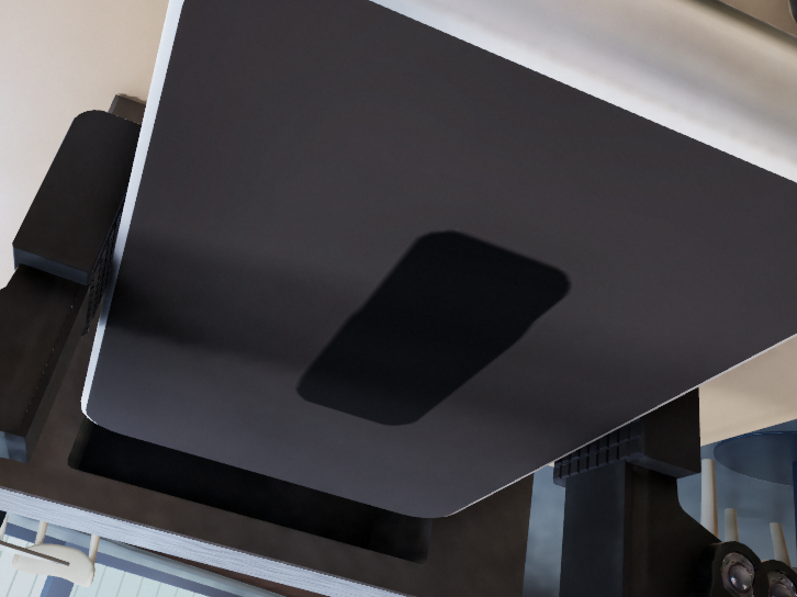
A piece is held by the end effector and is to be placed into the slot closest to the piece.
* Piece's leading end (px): (276, 425)
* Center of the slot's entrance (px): (268, 457)
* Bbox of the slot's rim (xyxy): [64, 348, 443, 565]
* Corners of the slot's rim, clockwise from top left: (110, 348), (443, 449), (425, 565), (64, 466)
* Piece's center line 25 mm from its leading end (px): (327, 365)
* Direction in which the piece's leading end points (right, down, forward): [-0.35, 0.51, 0.79]

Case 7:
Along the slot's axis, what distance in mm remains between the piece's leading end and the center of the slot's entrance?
Can't tell exactly from nearly end-on: roughly 0 to 14 mm. A look from the side would settle it.
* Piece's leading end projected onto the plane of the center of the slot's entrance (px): (264, 436)
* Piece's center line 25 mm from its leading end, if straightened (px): (316, 388)

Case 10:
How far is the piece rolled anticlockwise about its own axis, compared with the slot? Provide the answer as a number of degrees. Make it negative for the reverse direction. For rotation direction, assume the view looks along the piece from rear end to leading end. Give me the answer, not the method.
0

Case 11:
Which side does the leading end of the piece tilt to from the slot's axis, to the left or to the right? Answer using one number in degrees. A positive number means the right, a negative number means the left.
-4

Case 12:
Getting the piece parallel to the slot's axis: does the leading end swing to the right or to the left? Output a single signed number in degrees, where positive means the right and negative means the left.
4

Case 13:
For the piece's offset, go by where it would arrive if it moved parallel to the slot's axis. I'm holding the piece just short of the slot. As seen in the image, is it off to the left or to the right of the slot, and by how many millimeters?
To the left, 1 mm

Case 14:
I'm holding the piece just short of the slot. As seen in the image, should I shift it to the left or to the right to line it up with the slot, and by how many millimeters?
To the right, 1 mm

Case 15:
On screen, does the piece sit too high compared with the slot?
Yes

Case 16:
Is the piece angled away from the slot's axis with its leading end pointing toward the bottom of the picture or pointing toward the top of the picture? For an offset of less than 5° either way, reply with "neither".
Down

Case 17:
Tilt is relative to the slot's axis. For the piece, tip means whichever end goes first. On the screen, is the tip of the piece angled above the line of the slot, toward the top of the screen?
No
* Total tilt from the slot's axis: 9°
